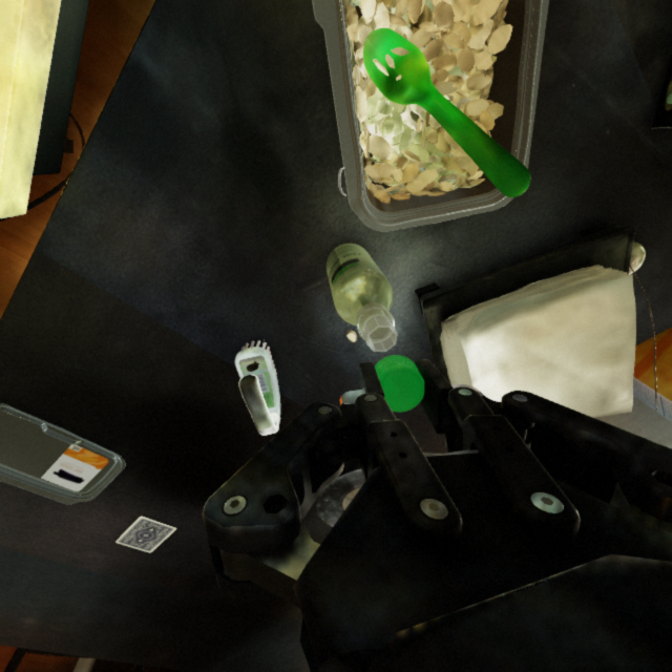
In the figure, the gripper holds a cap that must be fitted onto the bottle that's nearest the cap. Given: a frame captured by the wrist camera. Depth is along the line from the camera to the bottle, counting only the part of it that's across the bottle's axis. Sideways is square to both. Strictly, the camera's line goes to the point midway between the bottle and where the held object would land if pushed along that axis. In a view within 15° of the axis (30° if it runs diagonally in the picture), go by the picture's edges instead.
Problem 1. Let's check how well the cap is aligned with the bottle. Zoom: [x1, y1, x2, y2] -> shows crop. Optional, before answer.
[330, 290, 460, 420]
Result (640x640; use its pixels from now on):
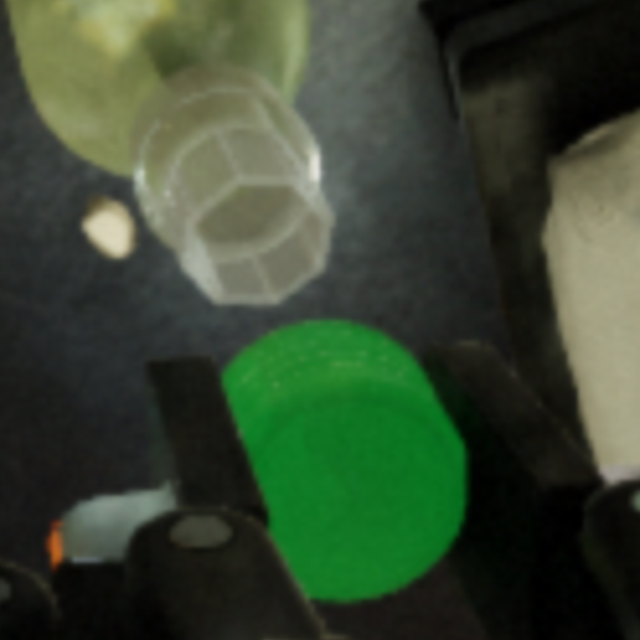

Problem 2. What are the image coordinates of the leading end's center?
(316, 421)

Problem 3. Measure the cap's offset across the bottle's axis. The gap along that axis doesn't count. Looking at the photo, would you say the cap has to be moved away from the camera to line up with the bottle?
No

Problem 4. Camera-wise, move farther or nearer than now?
Nearer

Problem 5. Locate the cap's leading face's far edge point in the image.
(357, 512)

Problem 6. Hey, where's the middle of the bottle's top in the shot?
(257, 241)

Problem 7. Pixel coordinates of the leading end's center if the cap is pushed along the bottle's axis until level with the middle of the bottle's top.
(252, 274)

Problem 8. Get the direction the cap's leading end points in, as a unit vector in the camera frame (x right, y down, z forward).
[-0.01, -0.31, 0.95]

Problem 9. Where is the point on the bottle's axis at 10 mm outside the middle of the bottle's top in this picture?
(276, 282)

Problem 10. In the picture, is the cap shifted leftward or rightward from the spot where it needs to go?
It's shifted leftward.

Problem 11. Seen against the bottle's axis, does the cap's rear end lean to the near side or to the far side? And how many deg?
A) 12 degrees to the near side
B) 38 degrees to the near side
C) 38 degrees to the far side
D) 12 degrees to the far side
A

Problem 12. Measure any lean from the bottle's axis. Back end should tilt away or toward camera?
away

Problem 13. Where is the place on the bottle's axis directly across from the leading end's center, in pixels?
(323, 385)

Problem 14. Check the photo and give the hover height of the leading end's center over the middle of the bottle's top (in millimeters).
31.7 mm

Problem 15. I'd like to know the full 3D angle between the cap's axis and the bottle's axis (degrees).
12 degrees
